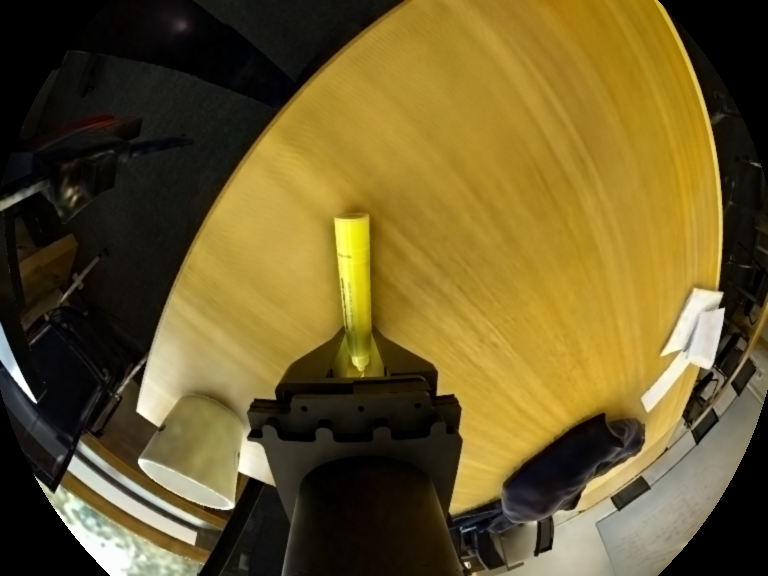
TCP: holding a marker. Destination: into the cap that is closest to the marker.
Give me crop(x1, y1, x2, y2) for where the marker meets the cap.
crop(310, 310, 410, 410)
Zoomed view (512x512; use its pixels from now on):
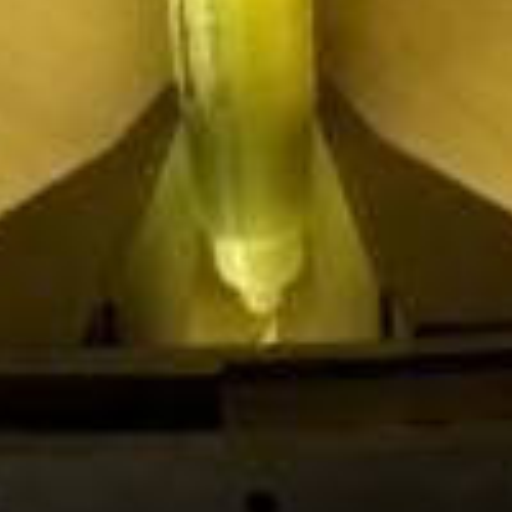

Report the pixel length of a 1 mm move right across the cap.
7.1

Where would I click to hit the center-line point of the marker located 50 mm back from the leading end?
(239, 7)

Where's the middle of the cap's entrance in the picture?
(218, 317)

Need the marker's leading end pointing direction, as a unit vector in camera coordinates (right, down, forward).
[0.01, 0.89, 0.45]

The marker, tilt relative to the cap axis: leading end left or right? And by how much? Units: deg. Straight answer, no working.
left, 0.3°

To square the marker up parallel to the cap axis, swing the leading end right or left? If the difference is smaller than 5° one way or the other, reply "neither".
neither

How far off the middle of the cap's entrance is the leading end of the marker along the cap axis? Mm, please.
0.7 mm

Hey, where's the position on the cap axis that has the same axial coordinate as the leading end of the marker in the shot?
(217, 314)

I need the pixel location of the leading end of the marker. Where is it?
(263, 309)

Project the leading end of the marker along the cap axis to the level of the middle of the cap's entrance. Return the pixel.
(263, 313)
